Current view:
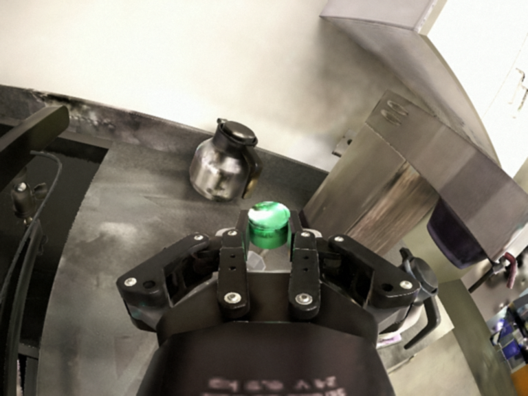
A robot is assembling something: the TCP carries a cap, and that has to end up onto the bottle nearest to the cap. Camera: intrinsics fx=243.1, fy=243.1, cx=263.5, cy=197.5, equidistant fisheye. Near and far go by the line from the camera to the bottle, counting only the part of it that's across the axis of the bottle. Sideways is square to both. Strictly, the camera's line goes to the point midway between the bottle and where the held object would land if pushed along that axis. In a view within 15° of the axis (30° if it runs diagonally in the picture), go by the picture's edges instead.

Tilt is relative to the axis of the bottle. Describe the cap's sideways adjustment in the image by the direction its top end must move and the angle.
Right, 25°
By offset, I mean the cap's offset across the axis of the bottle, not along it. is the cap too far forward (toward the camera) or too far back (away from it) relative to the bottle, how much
too far back, 3.8 mm
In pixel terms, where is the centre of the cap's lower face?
(268, 234)
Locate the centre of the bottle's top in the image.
(252, 262)
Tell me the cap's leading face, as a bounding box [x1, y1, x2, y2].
[248, 221, 289, 249]
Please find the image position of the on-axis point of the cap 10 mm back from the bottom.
(268, 224)
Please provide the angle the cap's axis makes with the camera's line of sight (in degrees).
46
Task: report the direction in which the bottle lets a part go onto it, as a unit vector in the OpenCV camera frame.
[-0.45, 0.72, 0.53]
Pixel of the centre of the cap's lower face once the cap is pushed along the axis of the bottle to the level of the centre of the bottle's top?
(251, 258)
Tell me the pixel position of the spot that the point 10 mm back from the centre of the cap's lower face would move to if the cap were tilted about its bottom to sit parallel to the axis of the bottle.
(275, 225)
